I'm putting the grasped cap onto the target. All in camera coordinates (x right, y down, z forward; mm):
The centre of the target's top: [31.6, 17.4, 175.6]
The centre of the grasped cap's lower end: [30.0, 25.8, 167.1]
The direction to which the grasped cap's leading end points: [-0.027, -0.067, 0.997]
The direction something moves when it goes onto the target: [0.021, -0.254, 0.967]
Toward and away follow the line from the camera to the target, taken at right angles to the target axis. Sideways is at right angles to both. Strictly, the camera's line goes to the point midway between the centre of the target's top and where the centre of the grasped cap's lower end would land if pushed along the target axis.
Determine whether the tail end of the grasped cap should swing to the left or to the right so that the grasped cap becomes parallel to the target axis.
left

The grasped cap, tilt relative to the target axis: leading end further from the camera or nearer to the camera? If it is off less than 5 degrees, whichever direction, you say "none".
further

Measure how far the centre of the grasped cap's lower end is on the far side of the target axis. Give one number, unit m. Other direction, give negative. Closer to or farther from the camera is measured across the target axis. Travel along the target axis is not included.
0.0049

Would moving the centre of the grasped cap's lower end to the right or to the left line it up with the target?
right
